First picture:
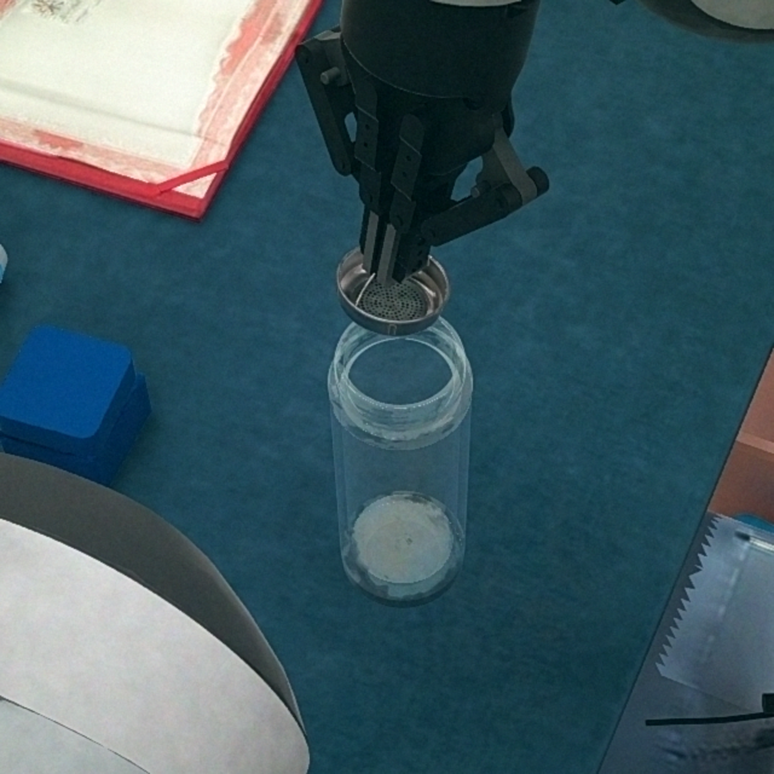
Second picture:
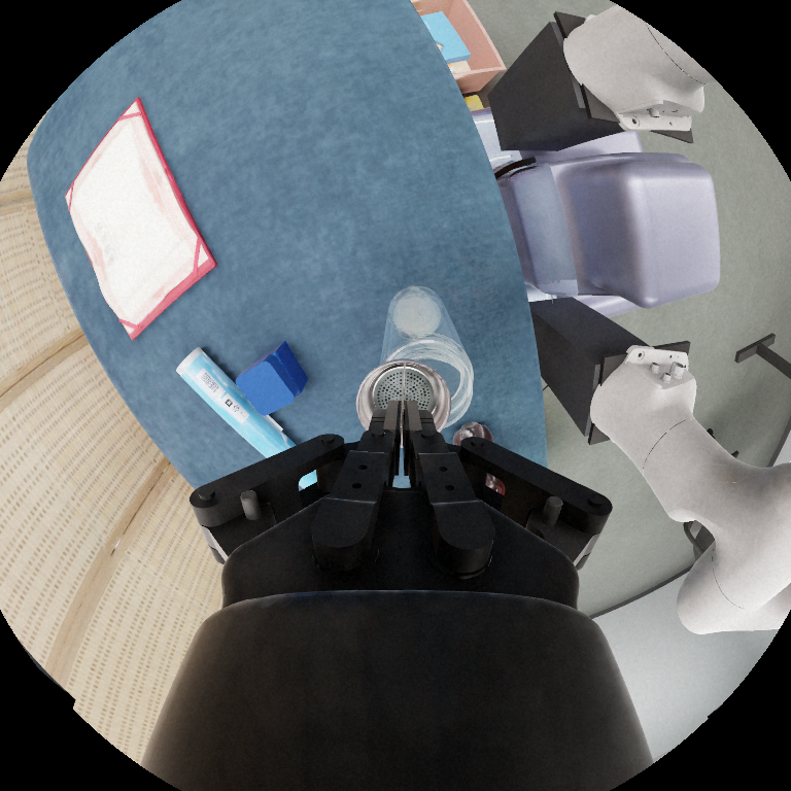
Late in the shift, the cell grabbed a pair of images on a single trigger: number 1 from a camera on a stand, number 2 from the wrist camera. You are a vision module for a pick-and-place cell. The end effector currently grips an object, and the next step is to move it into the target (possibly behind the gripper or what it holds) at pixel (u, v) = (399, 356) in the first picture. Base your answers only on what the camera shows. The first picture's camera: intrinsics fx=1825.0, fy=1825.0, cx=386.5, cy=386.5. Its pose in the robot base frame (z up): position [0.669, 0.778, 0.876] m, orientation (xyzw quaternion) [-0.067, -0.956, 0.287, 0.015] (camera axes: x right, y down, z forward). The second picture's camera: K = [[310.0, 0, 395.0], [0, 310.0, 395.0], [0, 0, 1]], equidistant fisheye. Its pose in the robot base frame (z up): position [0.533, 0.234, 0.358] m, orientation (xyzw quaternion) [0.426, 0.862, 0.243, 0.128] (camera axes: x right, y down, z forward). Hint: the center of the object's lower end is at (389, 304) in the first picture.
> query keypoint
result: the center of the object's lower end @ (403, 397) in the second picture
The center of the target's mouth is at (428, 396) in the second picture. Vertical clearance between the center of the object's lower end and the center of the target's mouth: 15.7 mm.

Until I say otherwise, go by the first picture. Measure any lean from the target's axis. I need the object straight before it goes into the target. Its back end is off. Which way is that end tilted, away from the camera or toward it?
Away from the camera.

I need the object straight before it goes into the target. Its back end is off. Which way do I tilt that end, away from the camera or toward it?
Toward the camera.

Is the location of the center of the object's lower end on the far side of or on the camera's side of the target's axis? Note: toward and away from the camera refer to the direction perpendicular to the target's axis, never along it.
far side

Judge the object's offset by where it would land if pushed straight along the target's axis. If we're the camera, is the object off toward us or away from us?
away from us

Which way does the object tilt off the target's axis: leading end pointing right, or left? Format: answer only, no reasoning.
left

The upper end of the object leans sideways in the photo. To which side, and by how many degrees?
Right, 8°

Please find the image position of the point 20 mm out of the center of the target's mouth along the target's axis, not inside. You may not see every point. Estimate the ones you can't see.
(399, 330)

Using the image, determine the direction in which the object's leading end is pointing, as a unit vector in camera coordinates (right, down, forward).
[-0.13, 0.66, 0.74]

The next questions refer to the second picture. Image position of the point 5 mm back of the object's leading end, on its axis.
(403, 400)

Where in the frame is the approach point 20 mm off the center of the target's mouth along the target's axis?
(430, 414)

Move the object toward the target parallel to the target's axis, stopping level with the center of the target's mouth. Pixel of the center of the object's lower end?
(403, 383)

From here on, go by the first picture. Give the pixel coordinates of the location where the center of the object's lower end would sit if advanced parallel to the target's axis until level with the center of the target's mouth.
(389, 324)

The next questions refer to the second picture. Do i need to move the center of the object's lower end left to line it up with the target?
no

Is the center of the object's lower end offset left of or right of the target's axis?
left

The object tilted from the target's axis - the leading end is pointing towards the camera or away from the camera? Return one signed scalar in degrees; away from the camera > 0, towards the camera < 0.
+12

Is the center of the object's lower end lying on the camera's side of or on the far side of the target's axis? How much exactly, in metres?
camera's side, 0.0109 m
